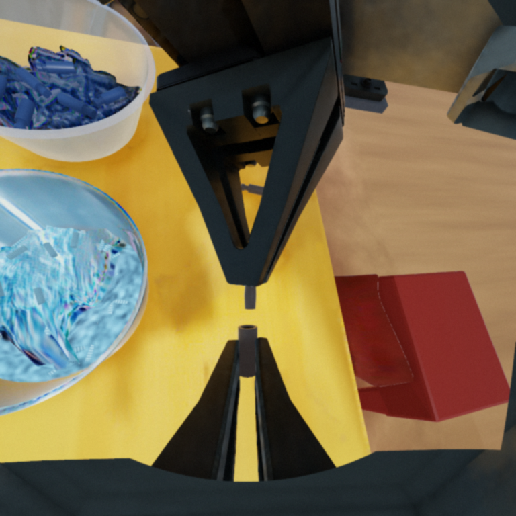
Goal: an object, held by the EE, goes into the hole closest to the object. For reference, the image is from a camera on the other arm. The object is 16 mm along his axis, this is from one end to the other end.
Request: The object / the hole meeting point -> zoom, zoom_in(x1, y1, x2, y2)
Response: zoom_in(190, 280, 290, 380)
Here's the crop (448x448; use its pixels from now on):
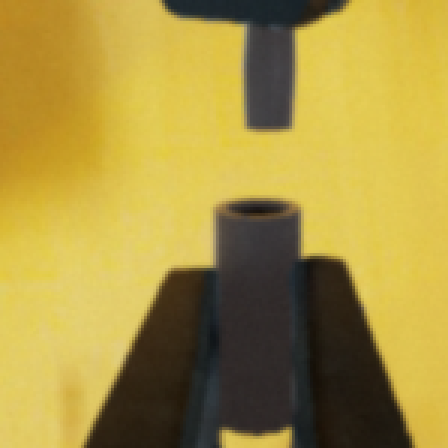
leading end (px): (268, 128)
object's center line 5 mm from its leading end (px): (269, 75)
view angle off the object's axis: 82°
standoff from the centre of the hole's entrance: 8.2 mm
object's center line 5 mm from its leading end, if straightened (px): (269, 75)
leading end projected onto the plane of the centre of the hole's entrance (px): (266, 215)
